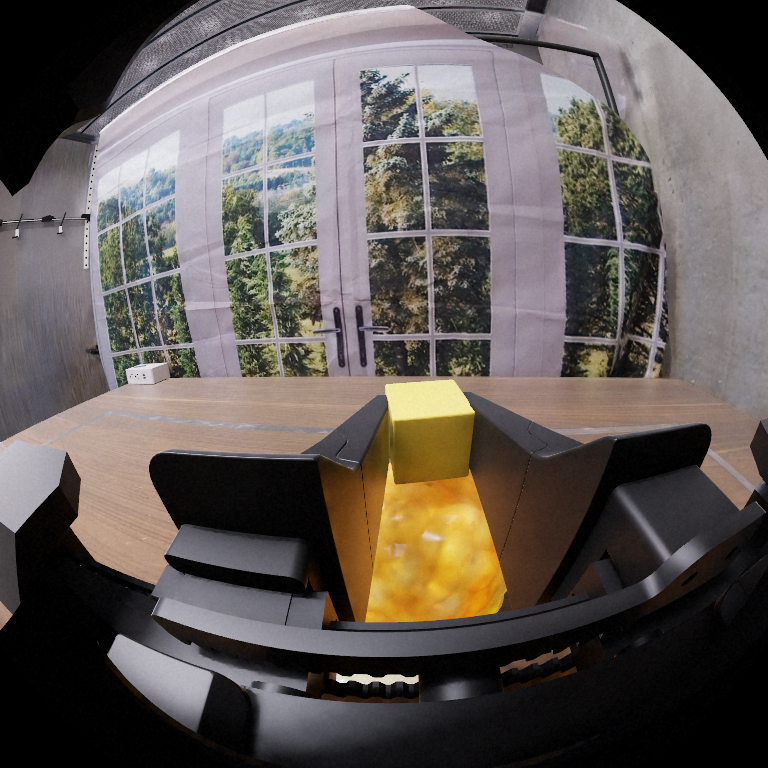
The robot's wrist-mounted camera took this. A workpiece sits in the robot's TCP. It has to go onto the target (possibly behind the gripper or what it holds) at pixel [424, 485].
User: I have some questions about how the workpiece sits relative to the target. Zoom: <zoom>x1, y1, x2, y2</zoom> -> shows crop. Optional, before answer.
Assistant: <zoom>360, 350, 530, 520</zoom>
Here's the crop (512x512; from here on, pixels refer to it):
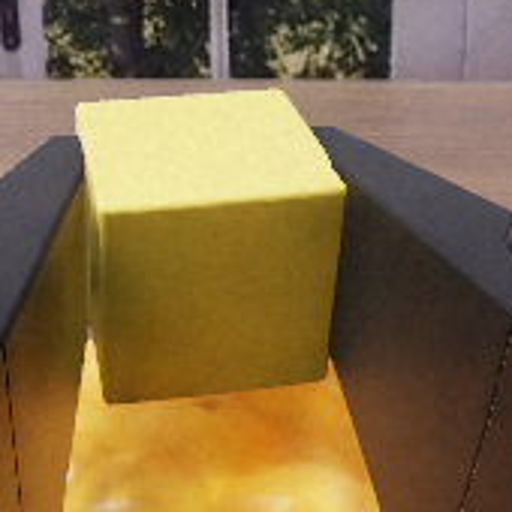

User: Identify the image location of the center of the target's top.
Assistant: [195, 408]

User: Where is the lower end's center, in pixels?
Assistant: [197, 328]

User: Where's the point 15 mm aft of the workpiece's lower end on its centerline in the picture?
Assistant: [200, 219]

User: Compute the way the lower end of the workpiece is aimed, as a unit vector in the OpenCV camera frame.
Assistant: [0.04, 0.91, 0.40]

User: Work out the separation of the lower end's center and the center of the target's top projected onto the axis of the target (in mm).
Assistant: 9

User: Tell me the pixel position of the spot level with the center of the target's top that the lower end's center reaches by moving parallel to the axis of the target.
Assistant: [196, 395]

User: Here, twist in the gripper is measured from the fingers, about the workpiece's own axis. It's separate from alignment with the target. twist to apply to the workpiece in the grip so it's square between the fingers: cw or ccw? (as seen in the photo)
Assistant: cw

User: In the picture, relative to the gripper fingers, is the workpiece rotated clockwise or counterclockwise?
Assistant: It's rotated counterclockwise.

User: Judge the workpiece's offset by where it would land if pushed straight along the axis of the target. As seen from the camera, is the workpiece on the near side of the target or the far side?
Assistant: far

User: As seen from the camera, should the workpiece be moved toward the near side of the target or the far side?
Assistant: near

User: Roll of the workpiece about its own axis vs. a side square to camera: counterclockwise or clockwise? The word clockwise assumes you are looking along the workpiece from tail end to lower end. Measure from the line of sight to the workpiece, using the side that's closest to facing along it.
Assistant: counterclockwise

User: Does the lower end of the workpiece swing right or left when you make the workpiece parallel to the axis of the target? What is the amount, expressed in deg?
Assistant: 1 degree right

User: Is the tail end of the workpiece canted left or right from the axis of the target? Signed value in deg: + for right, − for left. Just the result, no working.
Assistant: 1

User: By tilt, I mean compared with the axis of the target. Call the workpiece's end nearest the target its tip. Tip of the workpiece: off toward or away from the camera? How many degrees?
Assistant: Away, 7°

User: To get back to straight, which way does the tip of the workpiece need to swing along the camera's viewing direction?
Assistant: Toward the camera
